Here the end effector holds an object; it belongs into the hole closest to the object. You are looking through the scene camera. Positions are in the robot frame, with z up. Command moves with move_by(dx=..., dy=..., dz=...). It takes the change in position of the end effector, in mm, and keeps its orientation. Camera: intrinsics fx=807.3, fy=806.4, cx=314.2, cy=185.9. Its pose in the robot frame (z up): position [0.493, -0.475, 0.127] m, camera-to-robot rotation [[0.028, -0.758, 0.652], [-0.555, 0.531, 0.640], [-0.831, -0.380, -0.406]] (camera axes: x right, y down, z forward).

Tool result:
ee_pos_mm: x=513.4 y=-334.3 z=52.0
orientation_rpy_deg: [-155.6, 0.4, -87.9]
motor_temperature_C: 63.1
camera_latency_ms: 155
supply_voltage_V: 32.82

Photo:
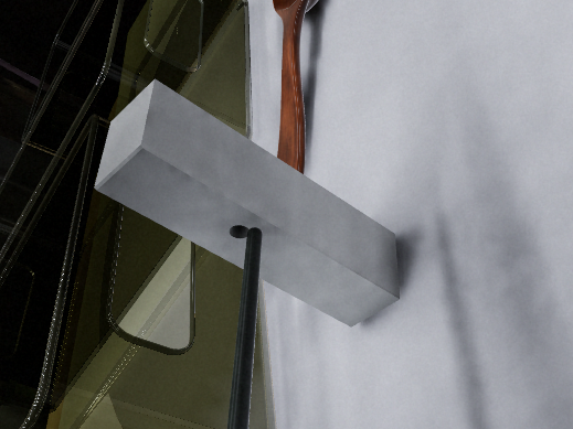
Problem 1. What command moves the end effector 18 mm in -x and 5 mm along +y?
move_by(dx=-18.0, dy=5.0, dz=0.0)
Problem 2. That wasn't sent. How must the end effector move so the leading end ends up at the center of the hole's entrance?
move_by(dx=1.2, dy=4.5, dz=2.2)
